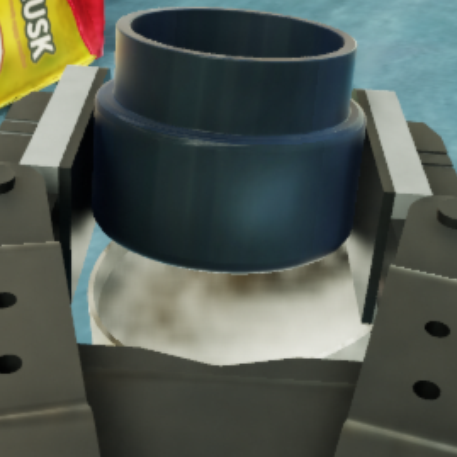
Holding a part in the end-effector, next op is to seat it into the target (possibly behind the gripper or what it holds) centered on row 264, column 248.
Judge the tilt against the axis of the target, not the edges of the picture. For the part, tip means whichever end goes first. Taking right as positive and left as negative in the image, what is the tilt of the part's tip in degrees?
-12°

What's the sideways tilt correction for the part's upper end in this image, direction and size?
Left, 12°

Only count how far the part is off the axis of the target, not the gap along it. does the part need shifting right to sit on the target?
yes

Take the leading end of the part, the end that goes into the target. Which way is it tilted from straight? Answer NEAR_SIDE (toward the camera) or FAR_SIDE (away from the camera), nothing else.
NEAR_SIDE

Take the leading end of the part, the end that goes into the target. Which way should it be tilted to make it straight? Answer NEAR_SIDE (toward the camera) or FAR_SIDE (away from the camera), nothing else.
FAR_SIDE
